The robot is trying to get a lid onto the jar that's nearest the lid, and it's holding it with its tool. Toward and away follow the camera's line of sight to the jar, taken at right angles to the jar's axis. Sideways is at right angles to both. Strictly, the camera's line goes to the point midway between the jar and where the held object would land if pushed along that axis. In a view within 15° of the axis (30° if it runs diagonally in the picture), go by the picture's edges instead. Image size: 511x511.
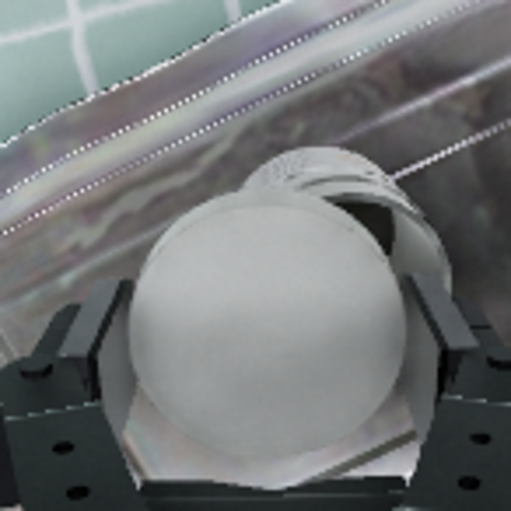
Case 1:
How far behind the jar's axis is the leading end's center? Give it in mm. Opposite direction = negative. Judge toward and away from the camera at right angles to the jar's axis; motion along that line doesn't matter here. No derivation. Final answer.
-6.5

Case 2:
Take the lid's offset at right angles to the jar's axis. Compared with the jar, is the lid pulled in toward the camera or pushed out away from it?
Pulled in

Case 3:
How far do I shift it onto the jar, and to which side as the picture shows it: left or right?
17.4 mm to the right

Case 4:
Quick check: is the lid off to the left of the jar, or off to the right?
It's off to the left.

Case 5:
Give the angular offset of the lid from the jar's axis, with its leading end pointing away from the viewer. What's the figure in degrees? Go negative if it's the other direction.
2

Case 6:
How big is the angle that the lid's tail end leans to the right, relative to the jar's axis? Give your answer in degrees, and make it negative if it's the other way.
-5

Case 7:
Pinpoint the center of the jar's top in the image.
(349, 296)

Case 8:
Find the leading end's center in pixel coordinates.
(267, 317)

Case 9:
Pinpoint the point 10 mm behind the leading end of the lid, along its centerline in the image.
(267, 338)

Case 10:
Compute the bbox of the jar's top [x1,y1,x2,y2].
[242, 193, 450, 391]

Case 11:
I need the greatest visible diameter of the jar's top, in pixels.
215 px

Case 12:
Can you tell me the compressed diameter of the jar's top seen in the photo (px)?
193 px

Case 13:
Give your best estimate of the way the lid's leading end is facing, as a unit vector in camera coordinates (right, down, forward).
[-0.03, -0.36, 0.93]

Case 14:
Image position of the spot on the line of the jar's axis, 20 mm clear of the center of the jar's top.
(369, 335)

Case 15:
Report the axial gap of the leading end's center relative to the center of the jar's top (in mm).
8.9 mm

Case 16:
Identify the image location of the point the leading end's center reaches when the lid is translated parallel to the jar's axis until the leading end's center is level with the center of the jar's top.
(262, 300)

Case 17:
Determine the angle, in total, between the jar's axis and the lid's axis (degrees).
5°
